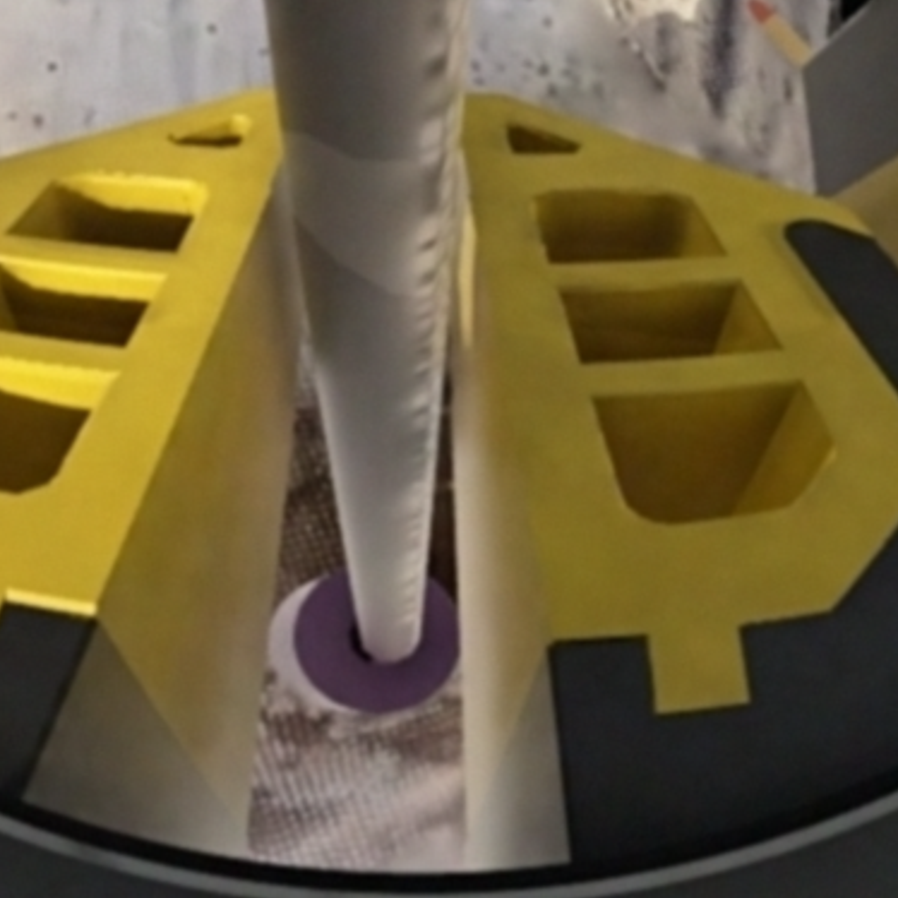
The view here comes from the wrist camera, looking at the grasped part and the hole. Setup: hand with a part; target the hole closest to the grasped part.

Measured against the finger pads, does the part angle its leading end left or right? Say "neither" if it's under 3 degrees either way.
neither
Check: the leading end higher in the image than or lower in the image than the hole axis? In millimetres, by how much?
0.1 mm lower
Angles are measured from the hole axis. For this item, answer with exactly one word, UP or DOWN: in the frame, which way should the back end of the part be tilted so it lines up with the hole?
DOWN
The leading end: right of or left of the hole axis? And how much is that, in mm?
1.8 mm right
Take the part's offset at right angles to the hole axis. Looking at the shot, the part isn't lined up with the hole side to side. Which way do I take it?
Left
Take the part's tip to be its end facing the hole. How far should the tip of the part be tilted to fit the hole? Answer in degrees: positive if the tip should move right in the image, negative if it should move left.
-12.2°
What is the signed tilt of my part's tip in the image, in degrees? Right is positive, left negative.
12.2°
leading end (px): (389, 637)
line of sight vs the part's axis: 9.3 degrees
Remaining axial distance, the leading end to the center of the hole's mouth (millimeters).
Hard to tell from nearly end-on: roughly 0 to 8 mm. A look from the side would help.
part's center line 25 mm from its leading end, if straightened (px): (418, 632)
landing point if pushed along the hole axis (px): (387, 637)
